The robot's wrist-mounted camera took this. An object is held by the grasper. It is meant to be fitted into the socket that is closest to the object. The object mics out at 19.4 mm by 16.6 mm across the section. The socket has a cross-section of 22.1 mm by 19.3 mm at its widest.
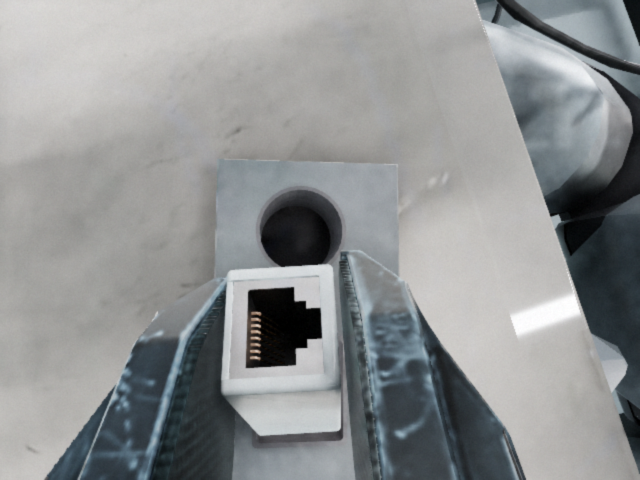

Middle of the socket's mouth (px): (300, 390)
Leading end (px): (298, 384)
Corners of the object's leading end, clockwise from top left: (259, 342), (334, 337), (340, 431), (257, 436)
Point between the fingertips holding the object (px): (287, 276)
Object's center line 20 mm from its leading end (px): (289, 355)
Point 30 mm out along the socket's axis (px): (313, 430)
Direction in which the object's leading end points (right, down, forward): [0.04, 0.52, 0.86]
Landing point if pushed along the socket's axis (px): (296, 378)
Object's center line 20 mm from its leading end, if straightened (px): (305, 408)

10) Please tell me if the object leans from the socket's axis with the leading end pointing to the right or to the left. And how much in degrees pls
8 degrees right

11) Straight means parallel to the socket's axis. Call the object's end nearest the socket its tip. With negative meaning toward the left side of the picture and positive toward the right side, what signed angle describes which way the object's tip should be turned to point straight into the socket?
-8°

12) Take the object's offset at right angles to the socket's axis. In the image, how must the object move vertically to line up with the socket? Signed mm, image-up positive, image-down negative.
-2.8 mm

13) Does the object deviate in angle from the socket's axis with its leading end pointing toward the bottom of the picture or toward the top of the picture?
Down

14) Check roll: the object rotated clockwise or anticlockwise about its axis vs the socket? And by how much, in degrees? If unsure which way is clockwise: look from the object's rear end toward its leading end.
2 degrees anticlockwise

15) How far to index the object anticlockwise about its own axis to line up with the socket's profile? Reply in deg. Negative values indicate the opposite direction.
-2

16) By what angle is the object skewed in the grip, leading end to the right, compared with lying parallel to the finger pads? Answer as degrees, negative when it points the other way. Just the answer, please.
1
